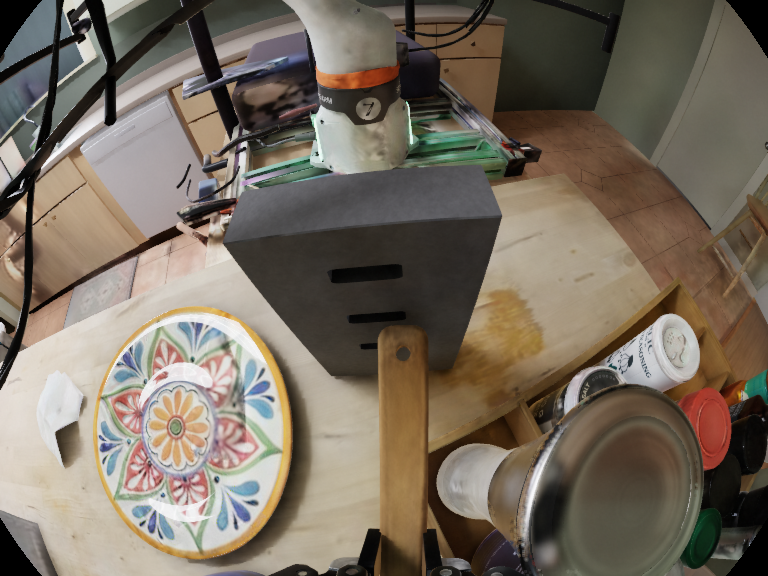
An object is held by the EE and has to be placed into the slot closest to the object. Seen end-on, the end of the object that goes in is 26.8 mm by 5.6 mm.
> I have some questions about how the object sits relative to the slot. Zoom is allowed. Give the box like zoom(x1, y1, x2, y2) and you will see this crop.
zoom(260, 260, 500, 500)
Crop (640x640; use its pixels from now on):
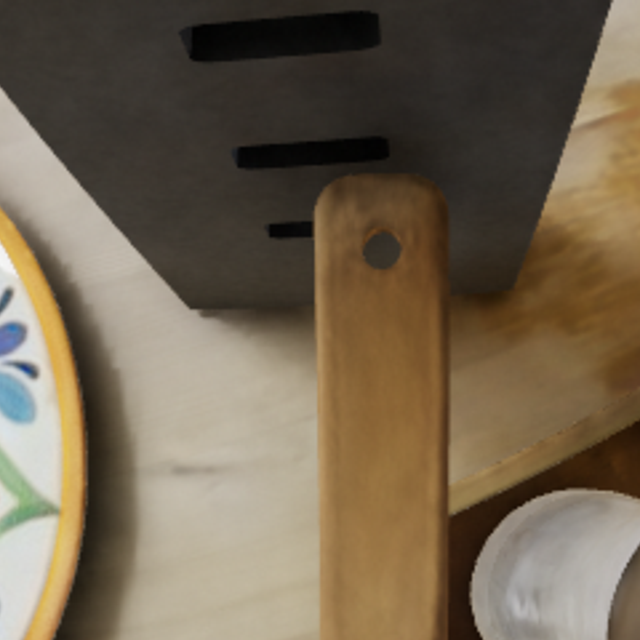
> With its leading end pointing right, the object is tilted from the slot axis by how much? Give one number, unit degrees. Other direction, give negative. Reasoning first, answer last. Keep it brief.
Leading end at x=380, y=177
50 mm back along its center line: x=381, y=426
If it were straight, that would be at x=396, y=423
The difference has a component of 13.8 px left
At about 5.4 px/mm, that's 13.8 / 5.4 = 2.6 mm
Its rear end leans asin(2.6 / 50) = 3° that way, so its leading end points right
So: 3
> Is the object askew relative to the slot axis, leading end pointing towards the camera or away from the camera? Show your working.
If it were straight, the object would be seen about 65° from end-on
It's seen about 73° from end-on
Its rear end leans 73 - 65 = 8° away from the camera, so its leading end points towards the camera
So: towards
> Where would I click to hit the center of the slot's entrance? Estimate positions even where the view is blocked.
x=310, y=153
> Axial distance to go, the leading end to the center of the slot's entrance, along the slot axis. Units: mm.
6.4 mm
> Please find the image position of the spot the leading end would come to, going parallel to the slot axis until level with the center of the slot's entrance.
x=378, y=149
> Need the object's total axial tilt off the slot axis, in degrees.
8
